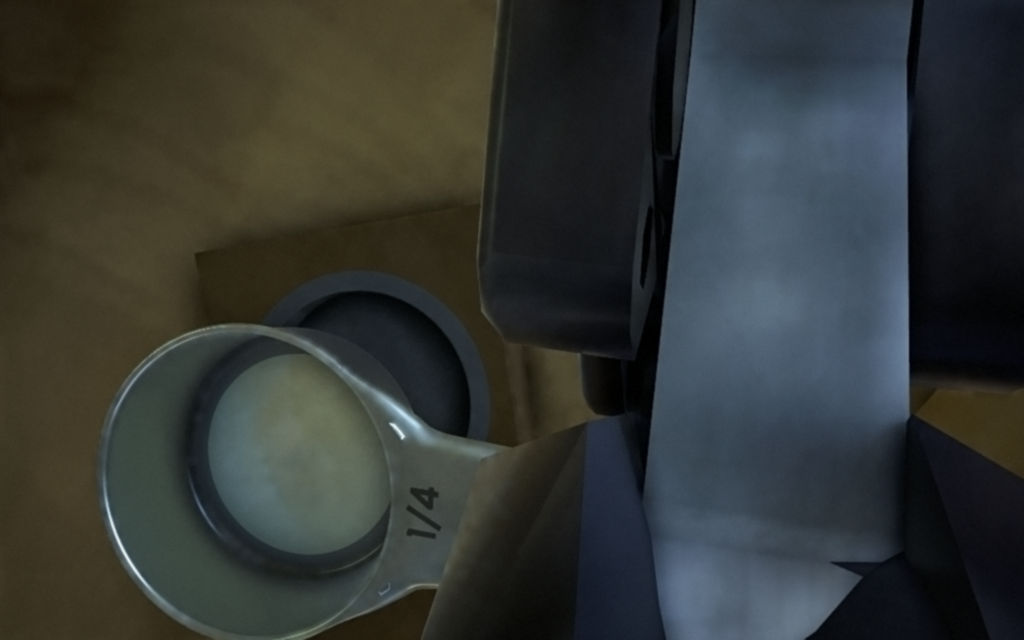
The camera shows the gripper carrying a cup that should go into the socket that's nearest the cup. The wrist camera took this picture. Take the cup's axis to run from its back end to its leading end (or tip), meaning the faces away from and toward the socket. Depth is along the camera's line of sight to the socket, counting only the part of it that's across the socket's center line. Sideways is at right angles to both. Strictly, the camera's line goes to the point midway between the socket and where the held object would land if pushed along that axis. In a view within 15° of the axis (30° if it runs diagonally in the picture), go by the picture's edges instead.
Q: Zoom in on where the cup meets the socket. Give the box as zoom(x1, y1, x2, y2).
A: zoom(50, 100, 590, 640)
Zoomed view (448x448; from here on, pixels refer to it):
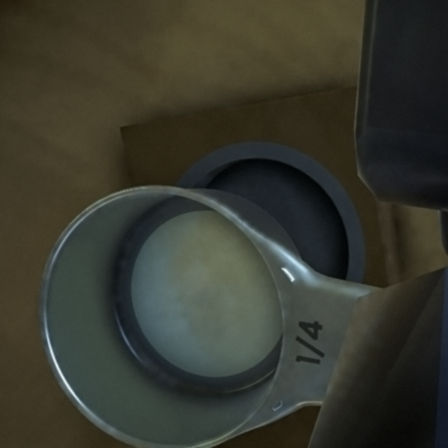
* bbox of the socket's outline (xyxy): [172, 158, 348, 342]
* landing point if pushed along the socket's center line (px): (262, 265)
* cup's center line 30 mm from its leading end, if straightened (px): (146, 328)
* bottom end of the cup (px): (209, 293)
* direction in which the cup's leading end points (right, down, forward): [0.19, -0.08, 0.98]
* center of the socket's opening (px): (258, 251)
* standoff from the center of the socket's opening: 36.2 mm
